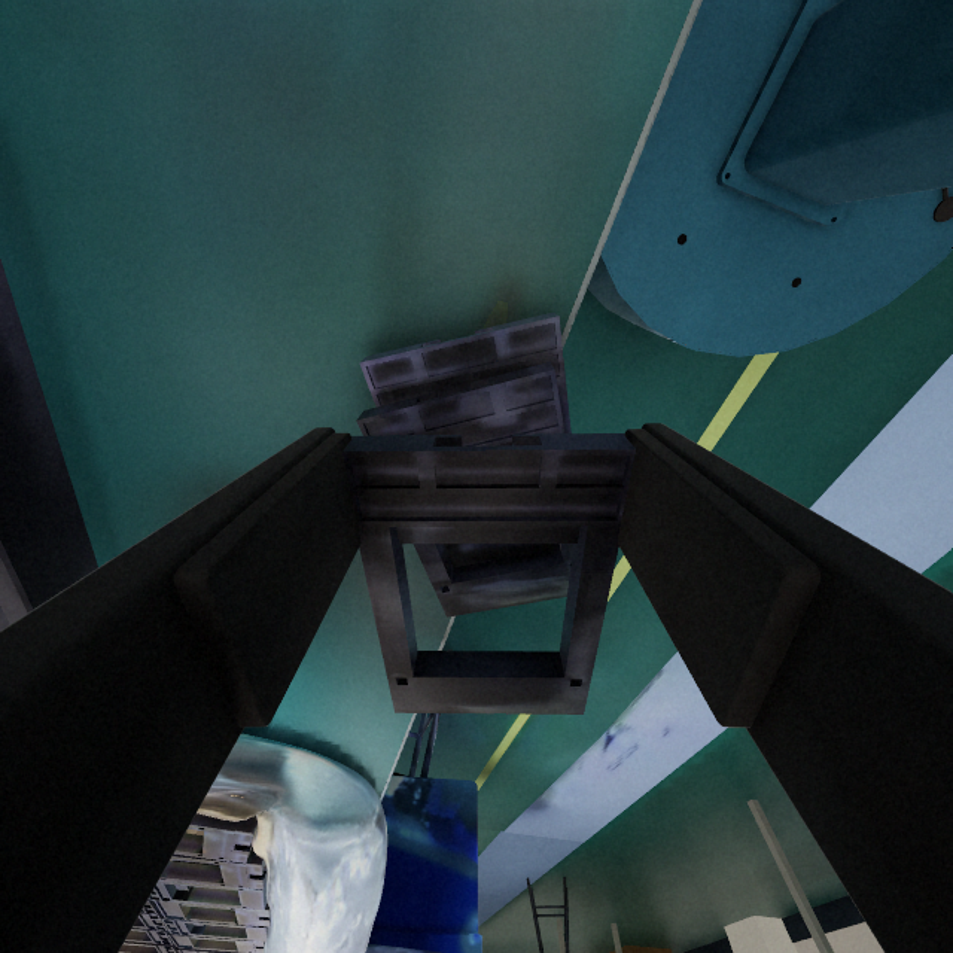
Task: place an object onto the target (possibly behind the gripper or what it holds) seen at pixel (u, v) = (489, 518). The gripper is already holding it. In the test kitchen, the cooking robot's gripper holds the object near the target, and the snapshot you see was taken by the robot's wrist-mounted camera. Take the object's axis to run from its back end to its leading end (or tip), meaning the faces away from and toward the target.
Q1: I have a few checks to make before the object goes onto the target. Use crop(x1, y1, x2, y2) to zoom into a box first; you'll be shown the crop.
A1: crop(150, 210, 730, 790)
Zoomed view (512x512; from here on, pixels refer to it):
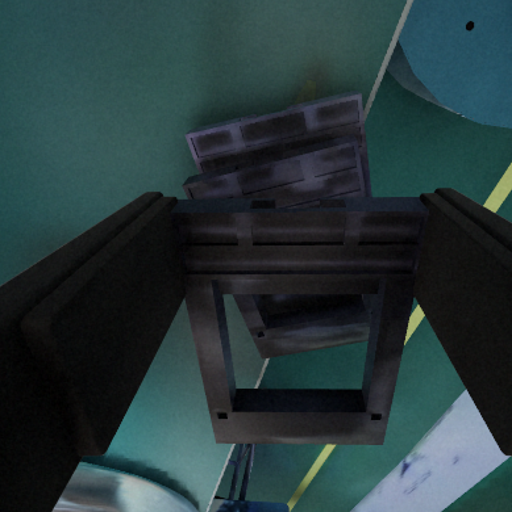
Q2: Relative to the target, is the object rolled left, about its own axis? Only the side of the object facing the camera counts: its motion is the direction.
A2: no
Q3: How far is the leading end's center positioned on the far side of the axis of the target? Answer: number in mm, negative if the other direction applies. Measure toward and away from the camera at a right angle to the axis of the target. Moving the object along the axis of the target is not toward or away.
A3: 0
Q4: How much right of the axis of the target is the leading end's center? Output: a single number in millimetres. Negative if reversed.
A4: -1
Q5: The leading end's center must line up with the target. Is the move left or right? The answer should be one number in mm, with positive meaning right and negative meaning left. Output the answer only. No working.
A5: 1
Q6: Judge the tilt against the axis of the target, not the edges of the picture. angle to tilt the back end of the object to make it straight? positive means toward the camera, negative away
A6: -2.1°
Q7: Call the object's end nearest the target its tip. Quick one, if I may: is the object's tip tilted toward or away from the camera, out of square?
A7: Away
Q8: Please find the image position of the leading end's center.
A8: (298, 332)
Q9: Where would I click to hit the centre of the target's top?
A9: (300, 272)
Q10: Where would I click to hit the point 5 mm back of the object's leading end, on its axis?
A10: (298, 346)
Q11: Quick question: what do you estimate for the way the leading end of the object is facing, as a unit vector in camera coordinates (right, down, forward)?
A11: [0.02, -0.48, 0.88]
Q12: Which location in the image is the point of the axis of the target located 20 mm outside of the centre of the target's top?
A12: (301, 313)
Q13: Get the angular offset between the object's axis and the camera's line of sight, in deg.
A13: 45.1°
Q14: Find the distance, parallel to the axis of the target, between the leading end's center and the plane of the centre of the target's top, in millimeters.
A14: 27 mm
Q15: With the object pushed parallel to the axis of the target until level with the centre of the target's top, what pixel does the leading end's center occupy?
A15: (297, 272)
